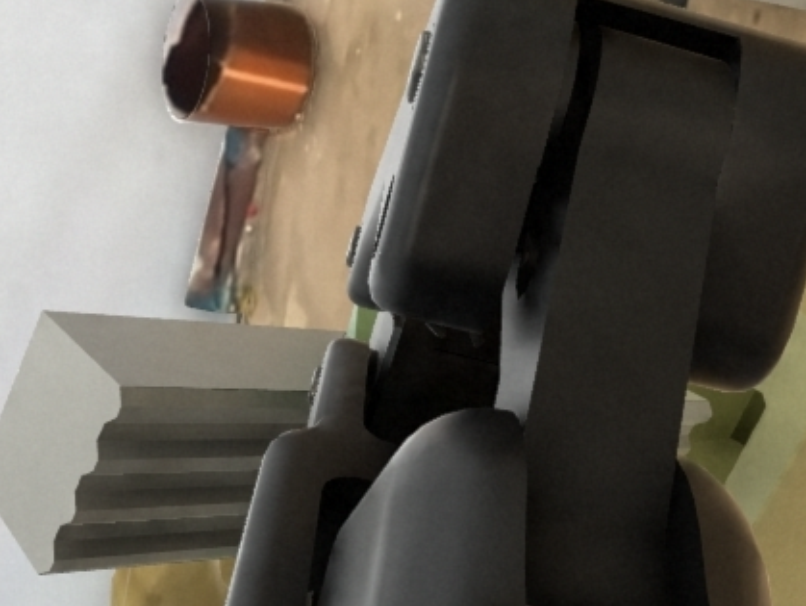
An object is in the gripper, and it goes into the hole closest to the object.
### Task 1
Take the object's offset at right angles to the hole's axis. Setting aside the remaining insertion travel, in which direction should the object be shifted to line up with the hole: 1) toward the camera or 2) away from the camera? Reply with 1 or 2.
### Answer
1
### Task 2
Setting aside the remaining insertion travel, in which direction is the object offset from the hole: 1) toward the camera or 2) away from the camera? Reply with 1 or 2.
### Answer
2
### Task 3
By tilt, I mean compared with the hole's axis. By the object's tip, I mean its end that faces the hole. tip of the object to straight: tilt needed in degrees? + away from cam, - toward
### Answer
-7.7°
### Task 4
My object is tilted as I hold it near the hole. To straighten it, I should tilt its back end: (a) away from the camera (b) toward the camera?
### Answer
a
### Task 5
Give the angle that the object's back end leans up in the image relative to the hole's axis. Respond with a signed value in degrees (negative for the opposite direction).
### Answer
4.1
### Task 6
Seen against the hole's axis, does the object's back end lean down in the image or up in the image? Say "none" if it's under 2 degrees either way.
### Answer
up
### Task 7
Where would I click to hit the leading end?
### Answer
(620, 436)
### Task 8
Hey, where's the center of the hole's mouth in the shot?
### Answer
(677, 430)
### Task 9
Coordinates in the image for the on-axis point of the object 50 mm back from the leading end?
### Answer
(416, 438)
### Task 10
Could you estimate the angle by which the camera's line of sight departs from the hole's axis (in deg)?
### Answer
45.1 degrees
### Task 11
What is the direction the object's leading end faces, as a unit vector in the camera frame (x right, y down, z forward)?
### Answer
[0.73, 0.15, 0.66]
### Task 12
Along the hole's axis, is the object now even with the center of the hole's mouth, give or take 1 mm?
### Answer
no
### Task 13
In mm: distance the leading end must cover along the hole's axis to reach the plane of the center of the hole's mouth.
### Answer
7.8 mm
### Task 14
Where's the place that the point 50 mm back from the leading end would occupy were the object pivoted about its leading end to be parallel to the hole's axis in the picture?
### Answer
(394, 464)
